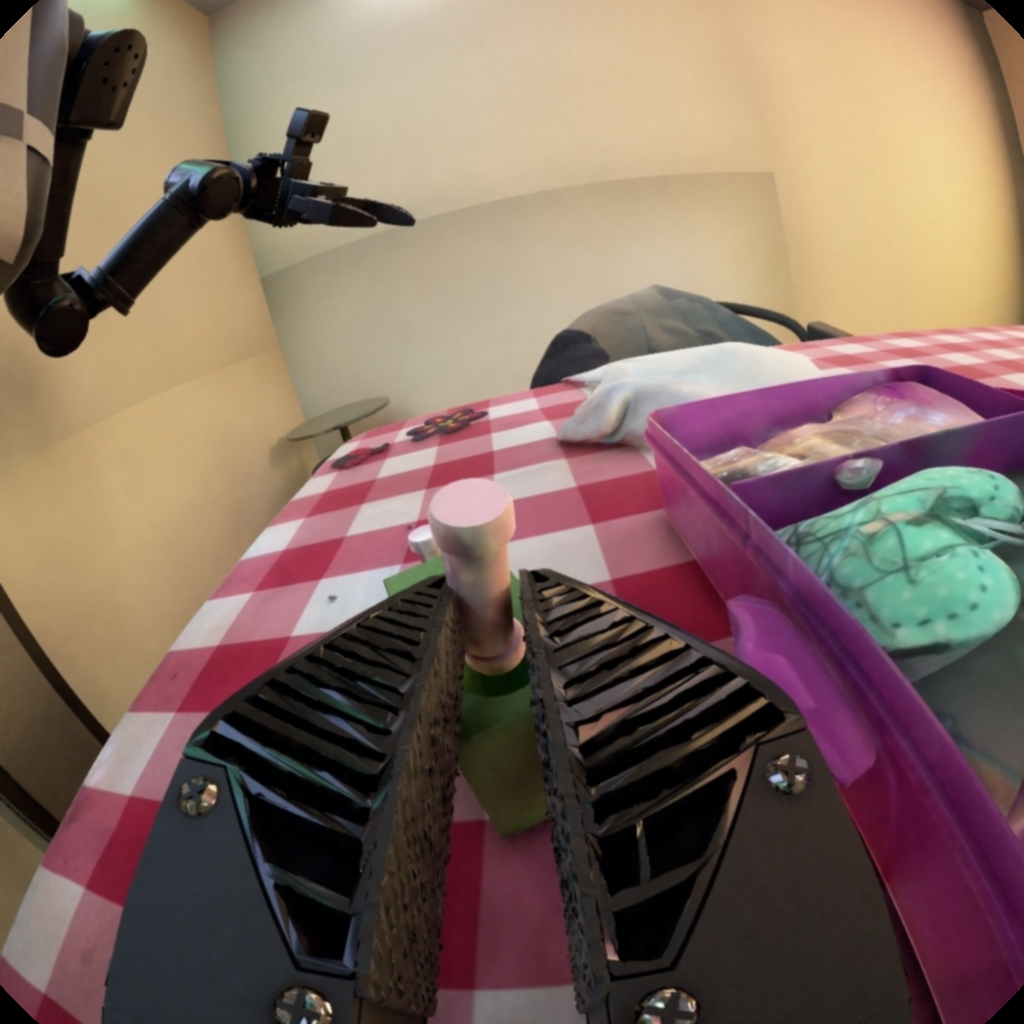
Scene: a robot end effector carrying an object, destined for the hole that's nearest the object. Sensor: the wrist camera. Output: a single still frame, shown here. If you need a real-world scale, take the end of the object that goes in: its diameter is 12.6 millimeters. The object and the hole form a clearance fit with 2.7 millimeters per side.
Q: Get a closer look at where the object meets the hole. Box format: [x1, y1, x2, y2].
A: [290, 450, 620, 780]
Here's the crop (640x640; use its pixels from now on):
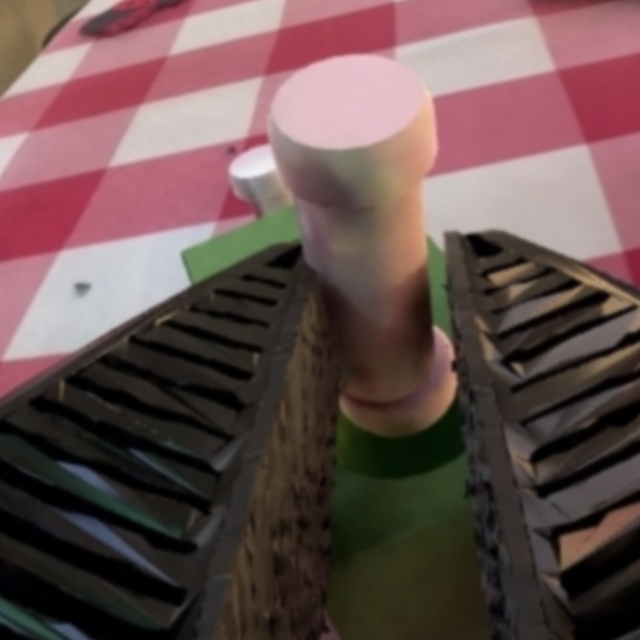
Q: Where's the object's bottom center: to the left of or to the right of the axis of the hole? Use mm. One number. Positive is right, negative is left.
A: -0.3
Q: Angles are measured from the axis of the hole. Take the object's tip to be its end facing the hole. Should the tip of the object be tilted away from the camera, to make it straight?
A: No
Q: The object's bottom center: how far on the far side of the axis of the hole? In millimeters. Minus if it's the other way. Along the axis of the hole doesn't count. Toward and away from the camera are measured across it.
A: +1.7
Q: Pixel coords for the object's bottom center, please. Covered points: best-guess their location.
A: [397, 391]
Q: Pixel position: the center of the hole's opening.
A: [408, 414]
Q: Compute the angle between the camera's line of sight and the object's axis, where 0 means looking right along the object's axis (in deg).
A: 34 degrees
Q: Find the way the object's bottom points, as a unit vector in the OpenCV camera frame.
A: [0.06, 0.76, 0.64]
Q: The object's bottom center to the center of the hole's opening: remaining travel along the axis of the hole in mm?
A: 2.0 mm
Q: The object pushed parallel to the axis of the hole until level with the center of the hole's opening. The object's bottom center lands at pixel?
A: [401, 404]
